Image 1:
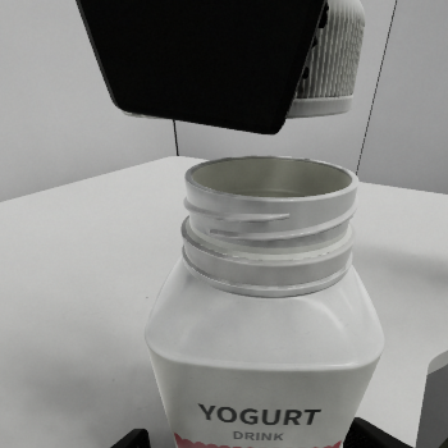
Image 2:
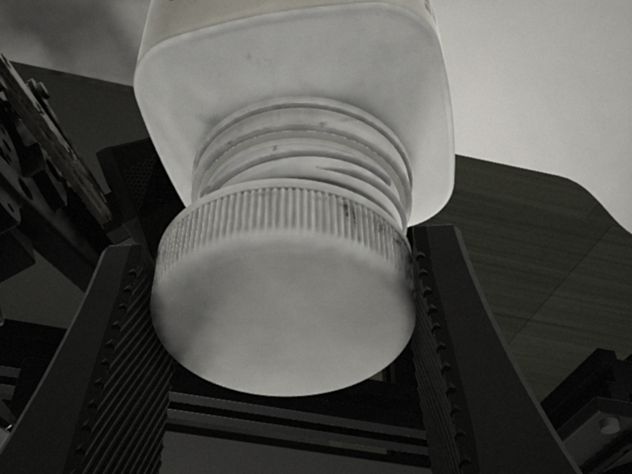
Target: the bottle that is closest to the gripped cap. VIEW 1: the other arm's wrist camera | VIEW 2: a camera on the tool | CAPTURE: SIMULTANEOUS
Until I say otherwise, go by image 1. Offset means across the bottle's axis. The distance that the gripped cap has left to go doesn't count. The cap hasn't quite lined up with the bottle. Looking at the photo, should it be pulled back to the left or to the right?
It should be pulled back to the right.
